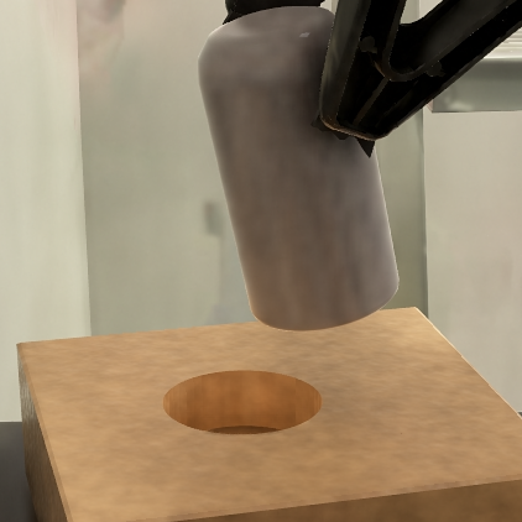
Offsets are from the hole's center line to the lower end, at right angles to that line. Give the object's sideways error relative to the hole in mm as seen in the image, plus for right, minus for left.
+15.7 mm
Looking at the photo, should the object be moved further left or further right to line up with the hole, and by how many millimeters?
Further left, 15.7 mm
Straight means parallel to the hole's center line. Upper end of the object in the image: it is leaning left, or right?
left
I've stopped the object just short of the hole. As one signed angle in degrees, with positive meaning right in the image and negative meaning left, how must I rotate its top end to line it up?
11°
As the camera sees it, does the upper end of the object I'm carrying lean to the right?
No
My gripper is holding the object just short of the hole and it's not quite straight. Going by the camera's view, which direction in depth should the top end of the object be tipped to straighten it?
Away from the camera
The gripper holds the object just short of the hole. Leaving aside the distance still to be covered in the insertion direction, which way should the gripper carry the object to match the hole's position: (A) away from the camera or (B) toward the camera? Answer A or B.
B
